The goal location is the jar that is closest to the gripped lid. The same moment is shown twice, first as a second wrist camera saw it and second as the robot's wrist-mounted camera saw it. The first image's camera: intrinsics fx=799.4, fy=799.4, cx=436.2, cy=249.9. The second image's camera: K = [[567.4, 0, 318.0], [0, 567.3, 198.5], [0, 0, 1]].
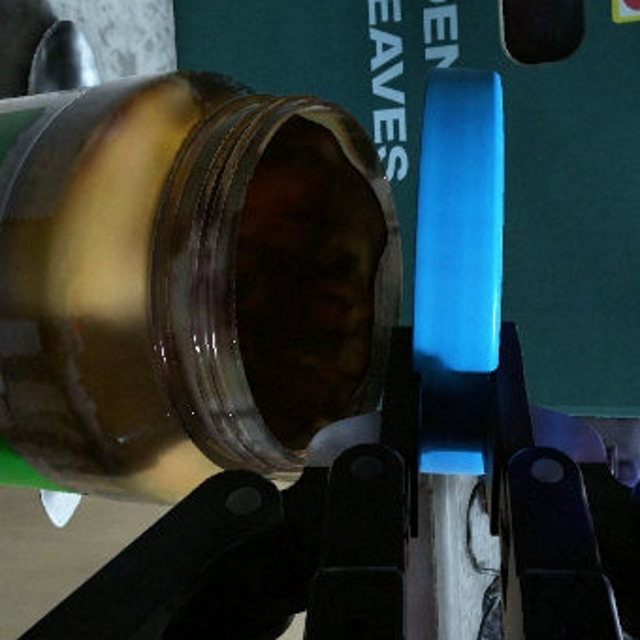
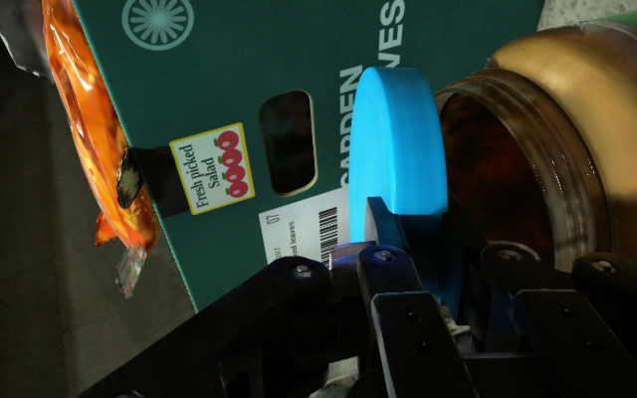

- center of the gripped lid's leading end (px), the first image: (425, 267)
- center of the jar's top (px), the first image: (334, 279)
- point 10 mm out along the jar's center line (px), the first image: (373, 278)
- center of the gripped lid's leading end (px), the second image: (409, 203)
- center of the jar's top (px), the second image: (473, 206)
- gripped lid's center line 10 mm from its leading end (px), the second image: (381, 204)
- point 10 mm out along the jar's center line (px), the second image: (447, 215)
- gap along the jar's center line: 18.9 mm
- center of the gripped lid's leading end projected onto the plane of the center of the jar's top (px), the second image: (456, 188)
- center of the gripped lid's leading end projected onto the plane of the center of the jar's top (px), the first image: (353, 269)
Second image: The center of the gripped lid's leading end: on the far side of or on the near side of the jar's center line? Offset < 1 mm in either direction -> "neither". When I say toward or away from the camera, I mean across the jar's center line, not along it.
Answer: far side
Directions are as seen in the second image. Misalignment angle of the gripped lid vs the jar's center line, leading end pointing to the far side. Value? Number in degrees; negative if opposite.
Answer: -7
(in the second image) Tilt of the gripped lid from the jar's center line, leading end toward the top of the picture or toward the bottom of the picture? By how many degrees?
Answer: 17° down
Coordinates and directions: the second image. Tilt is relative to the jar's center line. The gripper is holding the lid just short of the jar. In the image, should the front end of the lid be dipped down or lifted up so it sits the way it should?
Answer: up
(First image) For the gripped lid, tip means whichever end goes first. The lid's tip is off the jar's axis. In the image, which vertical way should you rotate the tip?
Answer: Down
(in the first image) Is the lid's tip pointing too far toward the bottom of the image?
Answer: No
